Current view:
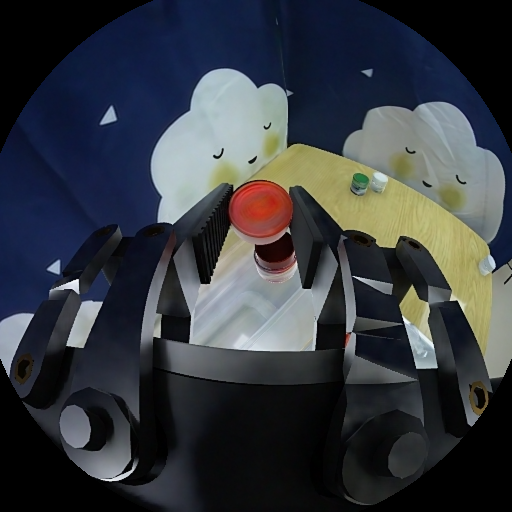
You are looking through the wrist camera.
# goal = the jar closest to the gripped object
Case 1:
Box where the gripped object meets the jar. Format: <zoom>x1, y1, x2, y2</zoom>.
<zoom>190, 170, 310, 290</zoom>
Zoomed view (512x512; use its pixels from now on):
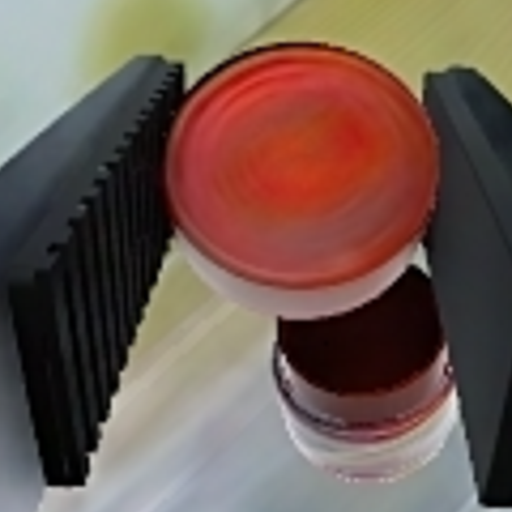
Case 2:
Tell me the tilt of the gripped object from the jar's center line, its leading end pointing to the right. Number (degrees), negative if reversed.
-5
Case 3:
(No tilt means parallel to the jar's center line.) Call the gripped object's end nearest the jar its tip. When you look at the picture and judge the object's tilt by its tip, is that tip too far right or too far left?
The tip is too far left.
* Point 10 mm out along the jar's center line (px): (358, 284)
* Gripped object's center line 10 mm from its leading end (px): (299, 160)
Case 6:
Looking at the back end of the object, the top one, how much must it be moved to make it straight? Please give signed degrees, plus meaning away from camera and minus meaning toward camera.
+18°
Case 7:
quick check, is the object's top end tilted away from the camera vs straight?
no
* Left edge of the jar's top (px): (275, 332)
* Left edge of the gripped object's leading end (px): (170, 211)
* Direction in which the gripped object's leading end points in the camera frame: [0.02, 0.22, 0.97]
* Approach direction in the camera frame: [0.14, 0.50, 0.86]
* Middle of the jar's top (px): (361, 320)
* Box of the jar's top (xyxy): [275, 251, 448, 397]
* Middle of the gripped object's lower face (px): (299, 195)
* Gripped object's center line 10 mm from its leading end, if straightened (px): (289, 140)
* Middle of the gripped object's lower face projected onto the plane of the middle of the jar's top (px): (323, 324)
